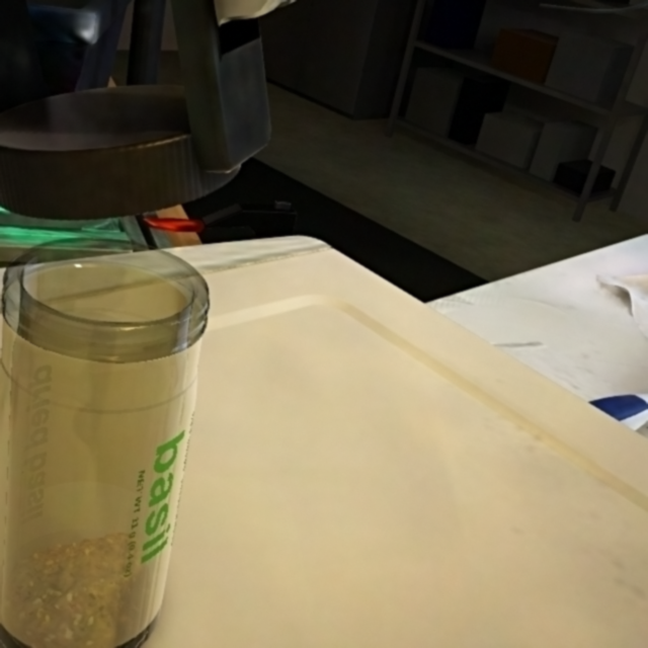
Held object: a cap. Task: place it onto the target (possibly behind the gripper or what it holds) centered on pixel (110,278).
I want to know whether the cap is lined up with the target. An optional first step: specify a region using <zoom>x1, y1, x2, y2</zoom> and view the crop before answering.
<zoom>0, 80, 400, 480</zoom>
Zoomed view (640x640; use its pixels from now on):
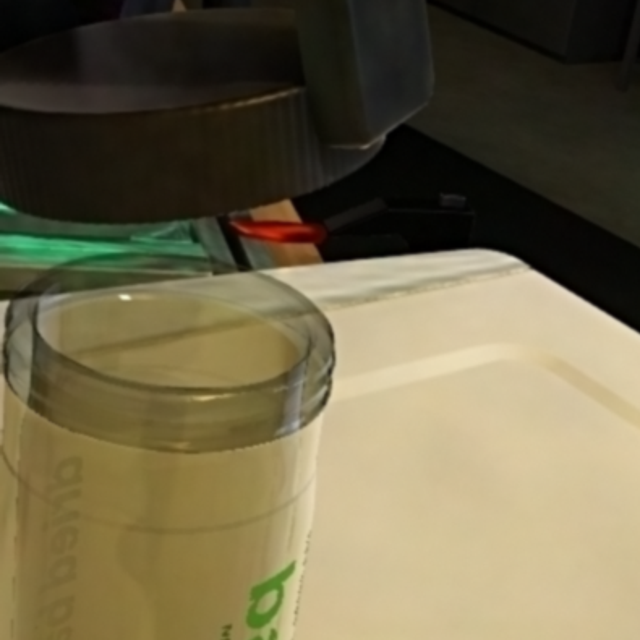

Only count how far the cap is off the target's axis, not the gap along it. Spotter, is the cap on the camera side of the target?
Yes

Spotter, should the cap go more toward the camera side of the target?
No

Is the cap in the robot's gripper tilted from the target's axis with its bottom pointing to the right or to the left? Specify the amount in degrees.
Right, 15 deg
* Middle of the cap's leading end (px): (190, 152)
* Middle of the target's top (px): (177, 317)
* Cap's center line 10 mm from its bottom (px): (176, 77)
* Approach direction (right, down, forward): [-0.20, 0.86, 0.46]
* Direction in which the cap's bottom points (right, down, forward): [0.05, 0.88, 0.48]
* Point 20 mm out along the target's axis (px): (189, 185)
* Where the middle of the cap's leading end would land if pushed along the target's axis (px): (173, 327)
